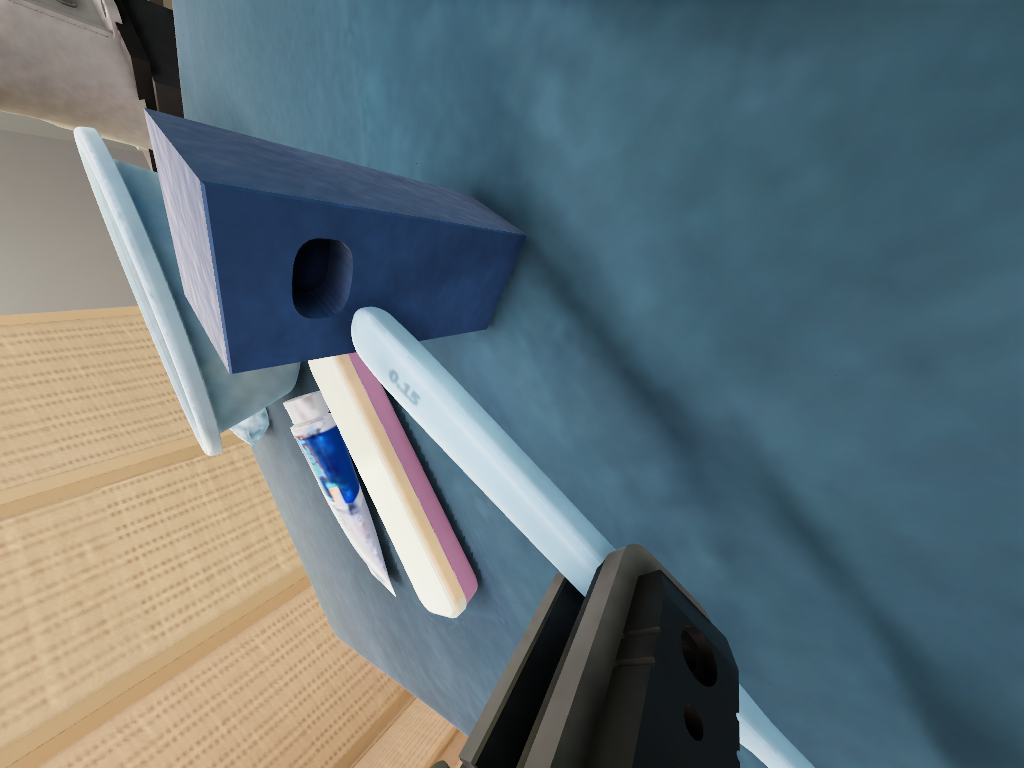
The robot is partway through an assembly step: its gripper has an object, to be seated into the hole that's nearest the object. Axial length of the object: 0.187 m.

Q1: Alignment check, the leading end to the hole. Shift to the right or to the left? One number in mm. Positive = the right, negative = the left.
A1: -0.6
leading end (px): (356, 315)
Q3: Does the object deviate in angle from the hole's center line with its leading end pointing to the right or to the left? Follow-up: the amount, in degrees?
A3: left, 1 deg
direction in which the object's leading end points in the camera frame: [-0.69, -0.71, 0.14]
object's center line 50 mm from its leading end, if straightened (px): (488, 466)
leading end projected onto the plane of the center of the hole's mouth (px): (347, 305)
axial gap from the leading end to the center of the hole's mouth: 4.3 mm
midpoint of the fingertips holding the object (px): (621, 622)
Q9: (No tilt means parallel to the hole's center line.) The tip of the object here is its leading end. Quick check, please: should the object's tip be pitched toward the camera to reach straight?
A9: No
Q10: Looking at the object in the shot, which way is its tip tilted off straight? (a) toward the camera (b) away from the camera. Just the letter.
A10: a
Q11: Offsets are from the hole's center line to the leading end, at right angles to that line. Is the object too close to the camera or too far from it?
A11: Too far
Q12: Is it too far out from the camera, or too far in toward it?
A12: Too far out from the camera, 9.0 mm.
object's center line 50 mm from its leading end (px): (496, 467)
